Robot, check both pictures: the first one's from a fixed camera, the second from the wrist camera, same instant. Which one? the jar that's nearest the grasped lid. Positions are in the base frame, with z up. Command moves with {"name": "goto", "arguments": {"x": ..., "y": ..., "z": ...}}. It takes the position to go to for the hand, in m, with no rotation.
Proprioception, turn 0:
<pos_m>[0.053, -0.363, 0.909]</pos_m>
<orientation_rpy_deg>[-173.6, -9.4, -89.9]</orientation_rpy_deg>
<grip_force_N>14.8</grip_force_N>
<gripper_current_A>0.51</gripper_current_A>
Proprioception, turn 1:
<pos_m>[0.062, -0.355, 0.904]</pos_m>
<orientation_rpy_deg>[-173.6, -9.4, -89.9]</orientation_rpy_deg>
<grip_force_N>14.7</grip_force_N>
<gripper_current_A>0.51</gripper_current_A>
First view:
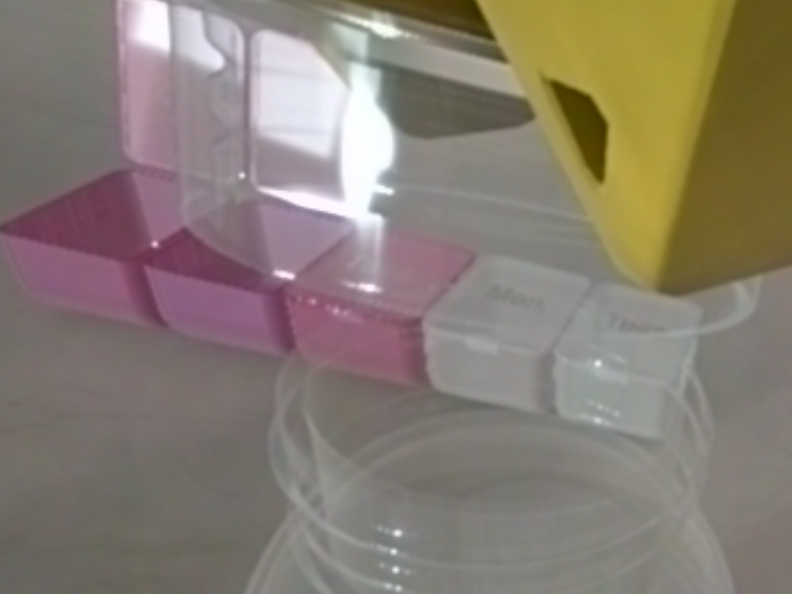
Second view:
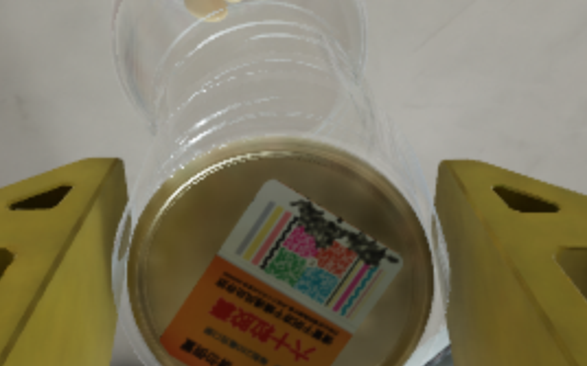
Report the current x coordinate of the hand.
0.062

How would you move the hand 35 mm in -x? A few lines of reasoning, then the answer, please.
Now at [0.062, -0.355, 0.904]
Move by [-0.035, 0.000, 0.000]
x: 0.062 - 0.035 = 0.027
y: -0.355 + 0.000 = -0.355
z: 0.904 + 0.000 = 0.904
Answer: {"name": "goto", "arguments": {"x": 0.027, "y": -0.355, "z": 0.904}}

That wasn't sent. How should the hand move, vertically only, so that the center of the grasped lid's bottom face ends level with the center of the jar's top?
{"name": "goto", "arguments": {"x": 0.062, "y": -0.355, "z": 0.892}}
